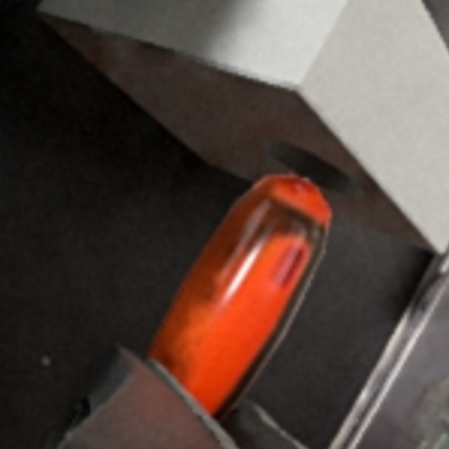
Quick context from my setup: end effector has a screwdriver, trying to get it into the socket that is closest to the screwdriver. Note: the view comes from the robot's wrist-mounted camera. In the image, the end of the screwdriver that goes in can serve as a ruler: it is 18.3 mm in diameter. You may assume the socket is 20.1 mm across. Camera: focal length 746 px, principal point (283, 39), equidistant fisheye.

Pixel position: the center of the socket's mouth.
(312, 168)

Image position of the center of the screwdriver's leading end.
(304, 182)

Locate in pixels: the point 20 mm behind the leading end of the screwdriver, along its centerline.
(248, 282)

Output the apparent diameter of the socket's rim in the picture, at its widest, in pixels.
116

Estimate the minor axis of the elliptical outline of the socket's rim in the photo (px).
25

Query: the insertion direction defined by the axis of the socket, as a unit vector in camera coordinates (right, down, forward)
[0.48, -0.81, 0.34]

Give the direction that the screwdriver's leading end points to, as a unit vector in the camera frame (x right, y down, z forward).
[0.48, -0.81, 0.33]

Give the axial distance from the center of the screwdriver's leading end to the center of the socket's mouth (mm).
2

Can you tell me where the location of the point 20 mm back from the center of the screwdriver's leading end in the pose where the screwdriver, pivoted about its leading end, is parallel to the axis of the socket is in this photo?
(248, 282)

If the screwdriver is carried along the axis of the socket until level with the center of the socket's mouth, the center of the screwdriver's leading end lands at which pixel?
(310, 170)

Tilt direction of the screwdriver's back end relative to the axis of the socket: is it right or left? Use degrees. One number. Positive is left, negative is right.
0

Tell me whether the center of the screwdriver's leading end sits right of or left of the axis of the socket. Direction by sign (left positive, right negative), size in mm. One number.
0

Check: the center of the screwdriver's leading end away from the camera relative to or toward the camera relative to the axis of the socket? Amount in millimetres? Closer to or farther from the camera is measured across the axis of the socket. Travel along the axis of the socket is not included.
Unclear from this view: somewhere between 2 mm toward and 9 mm away. A closer look or another angle would help.
